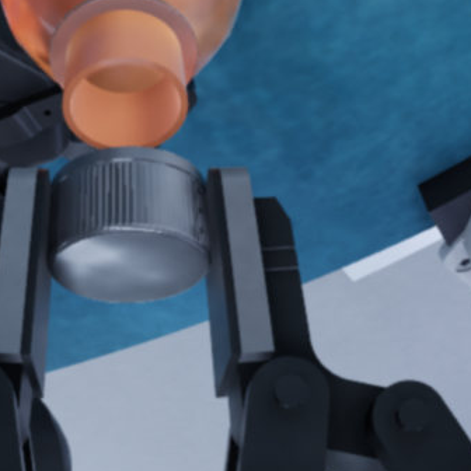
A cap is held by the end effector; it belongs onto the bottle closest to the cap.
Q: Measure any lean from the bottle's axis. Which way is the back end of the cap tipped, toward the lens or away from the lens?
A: Away from the lens
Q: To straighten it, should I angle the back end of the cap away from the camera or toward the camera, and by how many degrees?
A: Toward the camera, 9 degrees
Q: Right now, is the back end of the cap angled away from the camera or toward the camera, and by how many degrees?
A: Away from the camera, 9 degrees
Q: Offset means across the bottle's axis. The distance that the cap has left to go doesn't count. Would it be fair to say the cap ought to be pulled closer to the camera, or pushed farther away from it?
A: pulled
